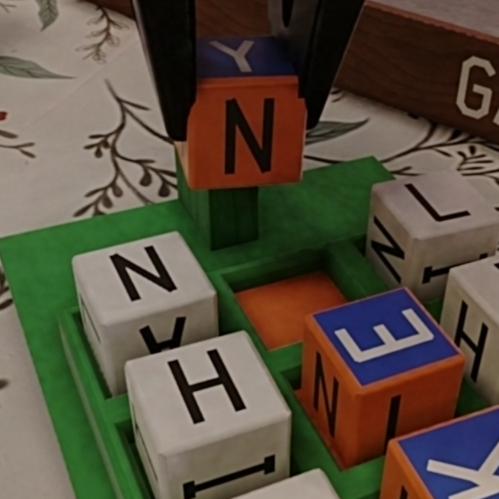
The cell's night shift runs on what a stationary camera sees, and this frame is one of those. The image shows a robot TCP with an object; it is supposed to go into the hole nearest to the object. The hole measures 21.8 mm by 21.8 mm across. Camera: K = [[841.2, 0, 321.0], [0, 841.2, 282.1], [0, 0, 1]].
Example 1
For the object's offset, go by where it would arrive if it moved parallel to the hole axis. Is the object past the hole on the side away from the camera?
Yes

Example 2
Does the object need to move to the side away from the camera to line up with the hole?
No

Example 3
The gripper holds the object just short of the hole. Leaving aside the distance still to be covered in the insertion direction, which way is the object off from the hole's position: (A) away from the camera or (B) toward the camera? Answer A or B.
A

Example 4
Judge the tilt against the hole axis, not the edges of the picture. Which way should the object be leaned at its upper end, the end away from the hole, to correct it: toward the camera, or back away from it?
Toward the camera

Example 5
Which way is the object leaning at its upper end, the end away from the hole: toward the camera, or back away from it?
Back away from it

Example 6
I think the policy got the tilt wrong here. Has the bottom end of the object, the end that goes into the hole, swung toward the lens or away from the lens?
toward

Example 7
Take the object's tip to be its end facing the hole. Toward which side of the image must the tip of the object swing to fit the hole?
Right

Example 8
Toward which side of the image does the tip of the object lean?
Left

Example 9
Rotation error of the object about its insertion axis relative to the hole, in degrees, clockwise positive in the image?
+10

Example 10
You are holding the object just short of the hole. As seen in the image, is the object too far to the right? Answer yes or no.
No

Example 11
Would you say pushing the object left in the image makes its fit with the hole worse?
Yes

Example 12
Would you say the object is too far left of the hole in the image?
Yes
